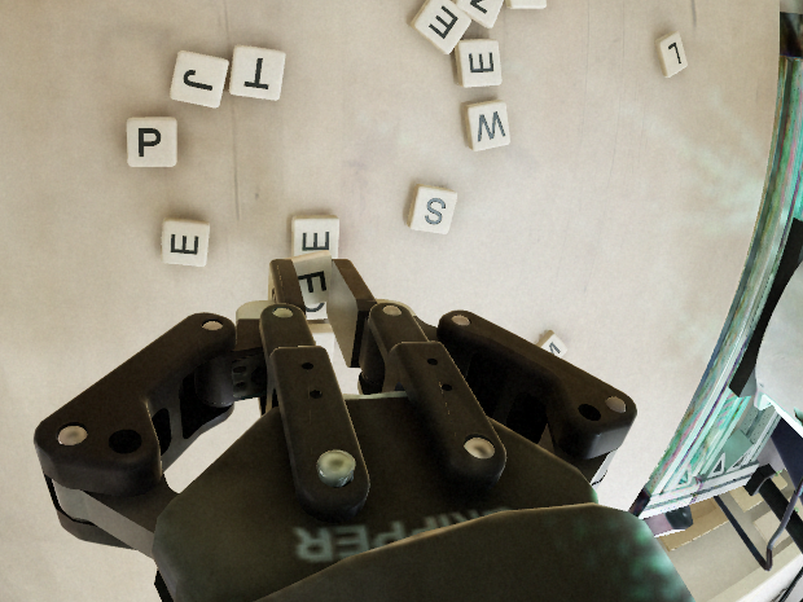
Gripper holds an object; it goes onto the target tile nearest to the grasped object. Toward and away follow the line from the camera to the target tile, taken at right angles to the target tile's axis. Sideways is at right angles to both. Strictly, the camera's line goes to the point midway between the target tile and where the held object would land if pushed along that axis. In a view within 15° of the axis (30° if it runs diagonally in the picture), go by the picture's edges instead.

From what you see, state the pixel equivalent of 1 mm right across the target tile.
2.5
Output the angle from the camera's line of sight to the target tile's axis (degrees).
23°
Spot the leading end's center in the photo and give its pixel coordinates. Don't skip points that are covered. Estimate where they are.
(306, 277)
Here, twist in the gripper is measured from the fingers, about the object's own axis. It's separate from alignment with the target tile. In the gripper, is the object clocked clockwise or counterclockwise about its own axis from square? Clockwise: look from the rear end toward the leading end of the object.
Counterclockwise
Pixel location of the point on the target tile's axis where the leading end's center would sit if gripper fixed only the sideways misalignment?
(329, 270)
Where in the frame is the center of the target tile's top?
(316, 240)
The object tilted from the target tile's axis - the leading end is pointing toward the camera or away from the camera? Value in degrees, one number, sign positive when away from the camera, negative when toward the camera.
-5
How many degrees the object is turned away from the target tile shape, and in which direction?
11° counterclockwise
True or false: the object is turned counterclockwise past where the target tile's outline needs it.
True
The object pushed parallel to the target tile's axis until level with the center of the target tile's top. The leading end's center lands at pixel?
(296, 246)
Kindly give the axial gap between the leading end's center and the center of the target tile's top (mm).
29 mm
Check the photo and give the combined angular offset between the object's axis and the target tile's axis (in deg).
5°
